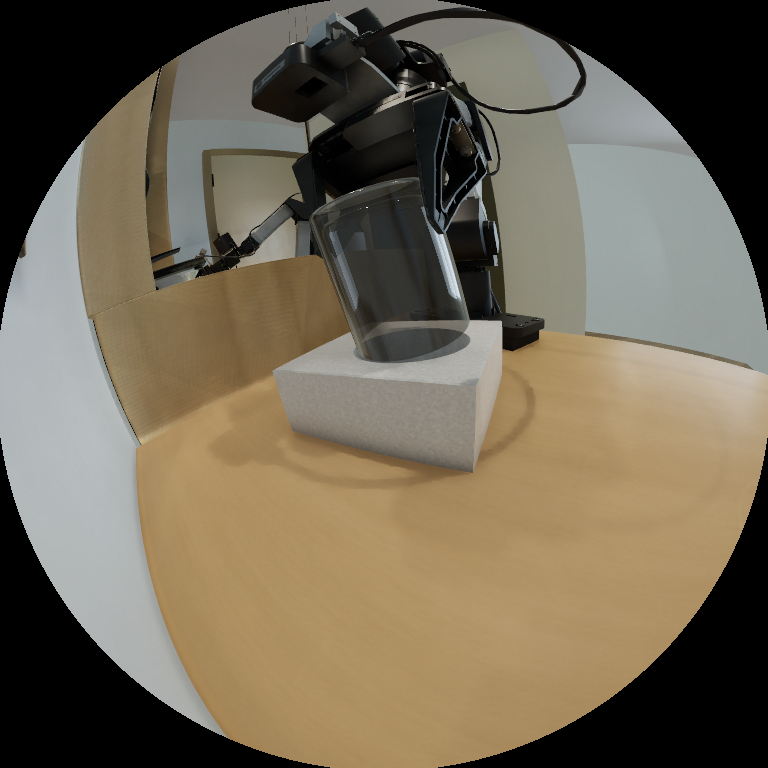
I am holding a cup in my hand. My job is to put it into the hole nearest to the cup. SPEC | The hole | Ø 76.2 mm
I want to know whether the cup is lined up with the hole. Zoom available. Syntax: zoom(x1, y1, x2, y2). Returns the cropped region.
zoom(260, 180, 510, 430)
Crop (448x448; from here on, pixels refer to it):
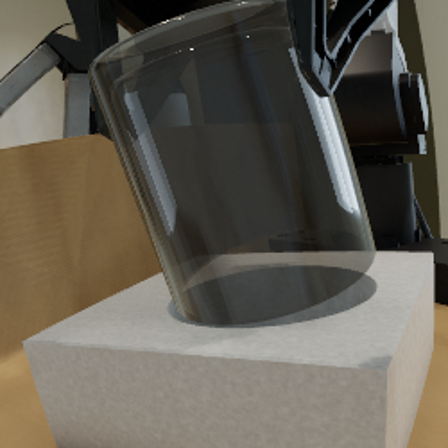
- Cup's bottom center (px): (272, 268)
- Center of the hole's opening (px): (271, 290)
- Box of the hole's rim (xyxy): [167, 265, 377, 328]
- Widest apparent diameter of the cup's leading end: 208 px
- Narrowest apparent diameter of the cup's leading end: 83 px
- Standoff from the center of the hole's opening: 9.4 mm
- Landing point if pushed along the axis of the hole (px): (275, 293)
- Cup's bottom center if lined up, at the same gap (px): (268, 265)
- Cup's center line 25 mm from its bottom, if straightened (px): (263, 196)
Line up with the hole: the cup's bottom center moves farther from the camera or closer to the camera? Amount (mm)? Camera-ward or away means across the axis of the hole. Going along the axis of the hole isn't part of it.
Hard to tell from this view: somewhere between 2.0 mm closer and 8.0 mm farther. I'd look again from closer, or from another side.
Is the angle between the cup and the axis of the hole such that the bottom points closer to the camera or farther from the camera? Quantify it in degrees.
10° farther
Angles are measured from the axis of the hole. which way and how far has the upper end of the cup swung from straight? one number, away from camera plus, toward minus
-10°
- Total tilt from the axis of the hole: 14°
